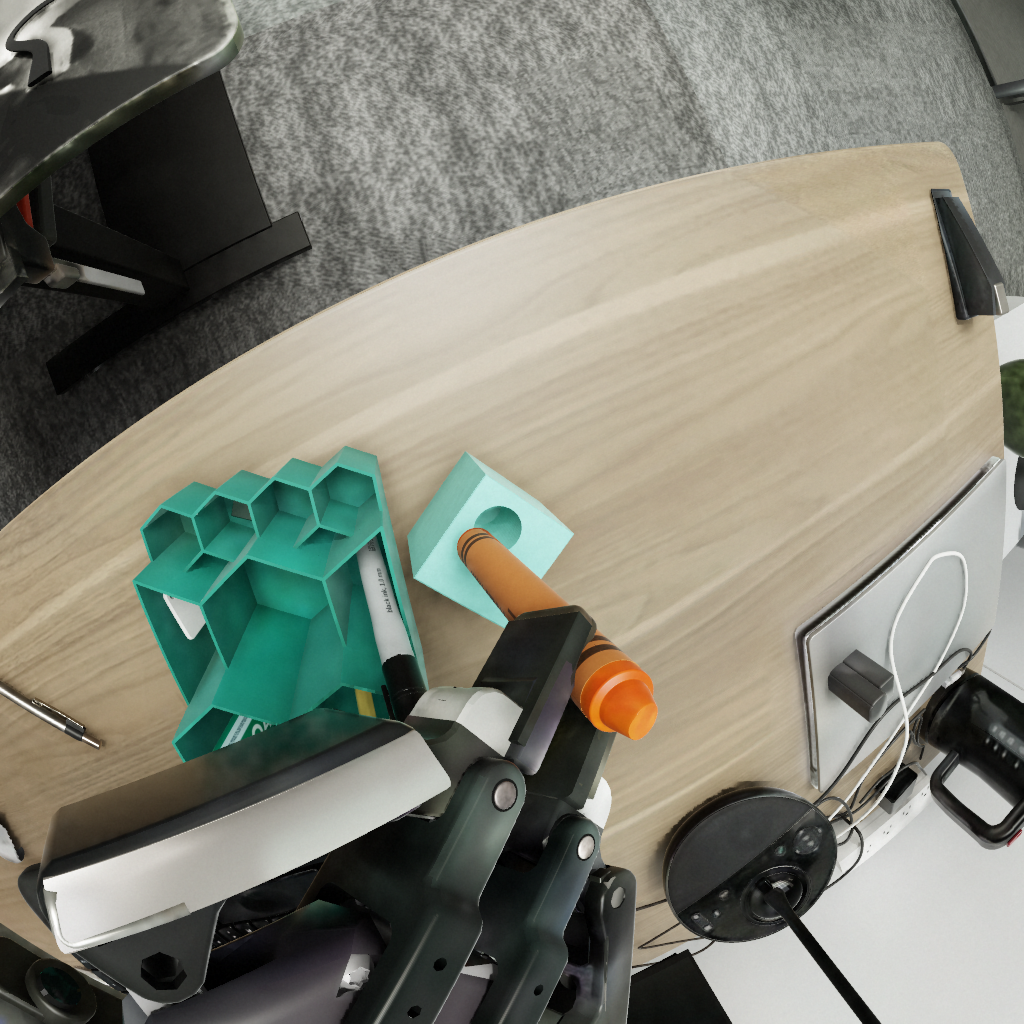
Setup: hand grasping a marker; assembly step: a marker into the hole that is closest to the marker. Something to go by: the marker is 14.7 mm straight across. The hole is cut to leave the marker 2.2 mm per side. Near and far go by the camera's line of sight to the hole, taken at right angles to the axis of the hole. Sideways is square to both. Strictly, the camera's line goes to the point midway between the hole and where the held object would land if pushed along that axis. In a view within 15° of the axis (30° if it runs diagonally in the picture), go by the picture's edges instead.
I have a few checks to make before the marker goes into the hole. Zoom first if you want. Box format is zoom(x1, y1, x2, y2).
zoom(390, 460, 570, 640)
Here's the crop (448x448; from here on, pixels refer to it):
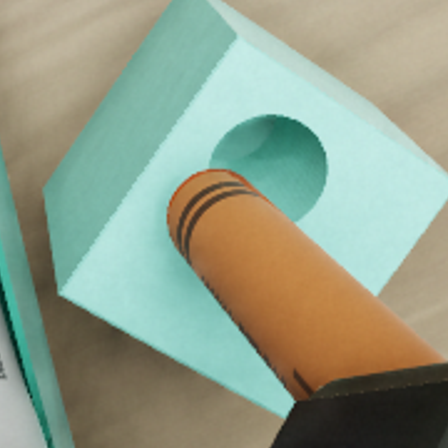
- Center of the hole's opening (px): (268, 173)
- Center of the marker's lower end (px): (212, 213)
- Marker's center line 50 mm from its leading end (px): (325, 335)
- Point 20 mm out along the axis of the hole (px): (297, 217)
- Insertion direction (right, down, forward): [-0.23, -0.28, 0.93]
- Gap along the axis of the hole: 7.6 mm
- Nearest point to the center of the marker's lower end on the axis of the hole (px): (278, 189)
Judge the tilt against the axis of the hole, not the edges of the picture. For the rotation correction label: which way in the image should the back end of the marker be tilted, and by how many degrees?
Left, 6°
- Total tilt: 6 deg
